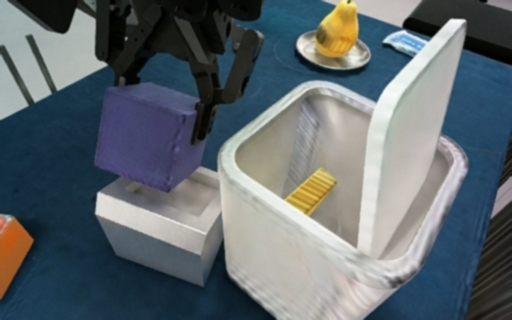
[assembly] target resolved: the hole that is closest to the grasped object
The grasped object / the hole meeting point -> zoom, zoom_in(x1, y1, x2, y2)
zoom_in(10, 10, 270, 270)
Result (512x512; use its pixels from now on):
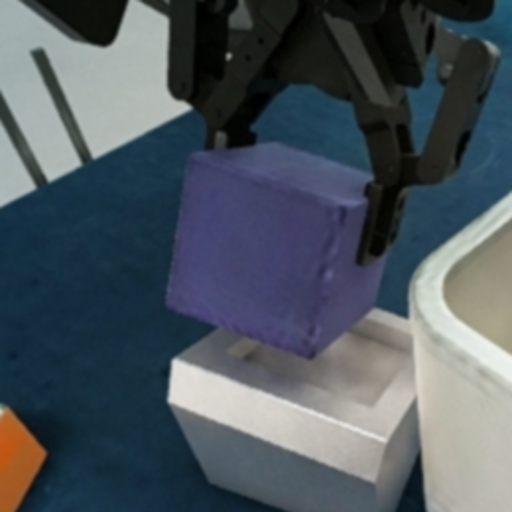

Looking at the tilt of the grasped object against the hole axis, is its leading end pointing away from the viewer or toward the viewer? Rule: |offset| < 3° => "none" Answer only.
toward

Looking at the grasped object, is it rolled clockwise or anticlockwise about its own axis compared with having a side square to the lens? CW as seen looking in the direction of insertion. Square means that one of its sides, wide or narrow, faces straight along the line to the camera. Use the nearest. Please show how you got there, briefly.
Across its leading end, its midline runs from (213, 286) to (344, 335)
Square to the camera, that would run from (201, 296) to (350, 323)
So it's rolled about 24° clockwise
So: clockwise

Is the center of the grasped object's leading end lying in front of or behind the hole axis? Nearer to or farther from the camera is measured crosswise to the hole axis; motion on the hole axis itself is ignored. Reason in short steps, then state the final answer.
Leading end at (278, 310), hole at (333, 344)
Gap along the axis ≈ 11.3 mm
Pushed straight in, it lands at (274, 330)
Its miss has a component of 4.5 px away from the viewer
Scale that way ≈ 1.06 px/mm
Offset = 4.5 / 1.06 = 4.2 mm
So: behind

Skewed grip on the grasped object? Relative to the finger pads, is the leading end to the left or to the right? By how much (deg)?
0°

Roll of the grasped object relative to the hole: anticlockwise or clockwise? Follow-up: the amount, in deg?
clockwise, 1°

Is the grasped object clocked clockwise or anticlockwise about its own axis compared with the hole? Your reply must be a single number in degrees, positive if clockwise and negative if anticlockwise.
1

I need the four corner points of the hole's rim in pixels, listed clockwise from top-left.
(224, 351), (301, 293), (422, 338), (372, 408)

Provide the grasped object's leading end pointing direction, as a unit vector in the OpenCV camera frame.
[-0.28, 0.90, 0.33]

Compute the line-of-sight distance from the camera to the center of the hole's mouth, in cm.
33.2 cm

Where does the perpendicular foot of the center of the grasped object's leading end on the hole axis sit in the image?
(337, 325)
